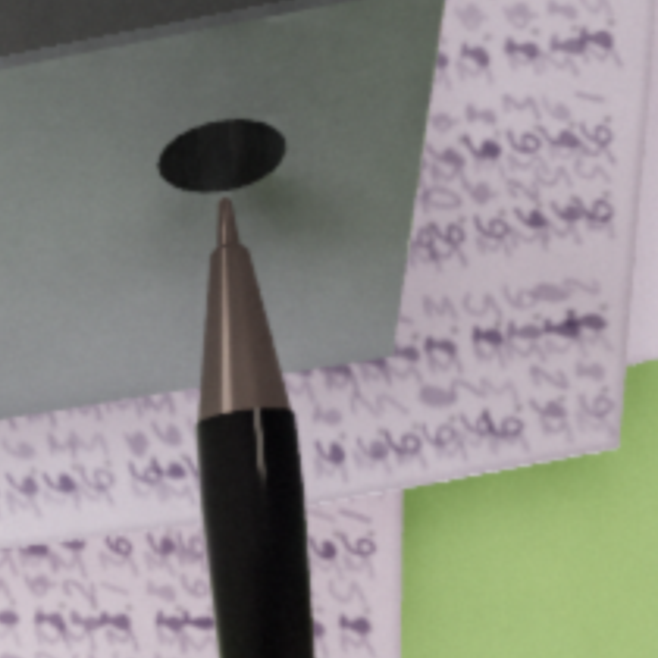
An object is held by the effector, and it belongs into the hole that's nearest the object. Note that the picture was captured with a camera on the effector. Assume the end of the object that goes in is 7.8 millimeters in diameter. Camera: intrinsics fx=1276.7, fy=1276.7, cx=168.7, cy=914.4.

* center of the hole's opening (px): [221, 157]
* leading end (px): [224, 196]
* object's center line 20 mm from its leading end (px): [250, 474]
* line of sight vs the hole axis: 62°
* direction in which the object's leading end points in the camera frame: [-0.11, -0.98, -0.17]
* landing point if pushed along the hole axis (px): [221, 175]
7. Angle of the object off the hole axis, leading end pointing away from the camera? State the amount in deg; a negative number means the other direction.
-8
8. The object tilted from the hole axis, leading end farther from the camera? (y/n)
no
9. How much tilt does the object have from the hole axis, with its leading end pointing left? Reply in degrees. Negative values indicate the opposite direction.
-1
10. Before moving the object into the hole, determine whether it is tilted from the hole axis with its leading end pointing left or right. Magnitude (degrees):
1° right
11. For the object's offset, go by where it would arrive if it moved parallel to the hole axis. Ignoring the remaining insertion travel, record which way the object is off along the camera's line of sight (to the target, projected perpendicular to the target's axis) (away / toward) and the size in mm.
Away, 2 mm
